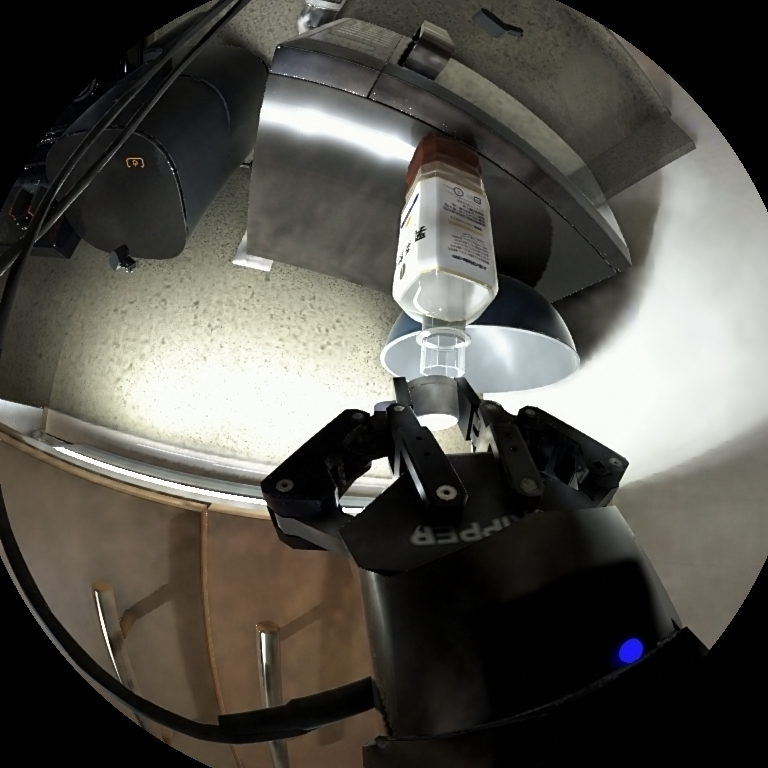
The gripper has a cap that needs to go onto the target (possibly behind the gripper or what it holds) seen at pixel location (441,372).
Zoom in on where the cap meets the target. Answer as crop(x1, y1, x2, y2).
crop(390, 350, 490, 450)
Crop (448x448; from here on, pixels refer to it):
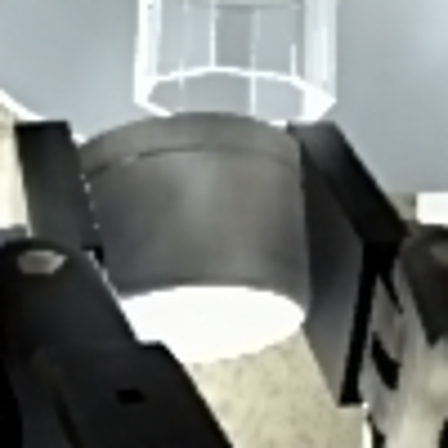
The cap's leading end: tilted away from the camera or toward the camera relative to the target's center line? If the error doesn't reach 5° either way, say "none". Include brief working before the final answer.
If it were straight, the cap would be seen about 76° from end-on
It's seen about 64° from end-on
Its rear end leans 76 - 64 = 12° toward the camera, so its leading end points away from the camera
Answer: away
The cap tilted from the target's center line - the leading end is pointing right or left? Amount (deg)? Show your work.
Leading end at (180, 168)
20 mm back along its center line: (192, 312)
If it were straight, that would be at (168, 320)
The difference has a component of 23.9 px right
At about 7.92 px/mm, that's 23.9 / 7.92 = 3.0 mm
Its rear end leans asin(3.0 / 20) = 9° that way, so its leading end points left
Answer: 9° left
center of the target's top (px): (232, 101)
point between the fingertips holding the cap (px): (171, 187)
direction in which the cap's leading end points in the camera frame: [-0.01, -0.89, 0.45]
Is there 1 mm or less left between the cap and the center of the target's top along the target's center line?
no
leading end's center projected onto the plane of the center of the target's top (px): (184, 106)
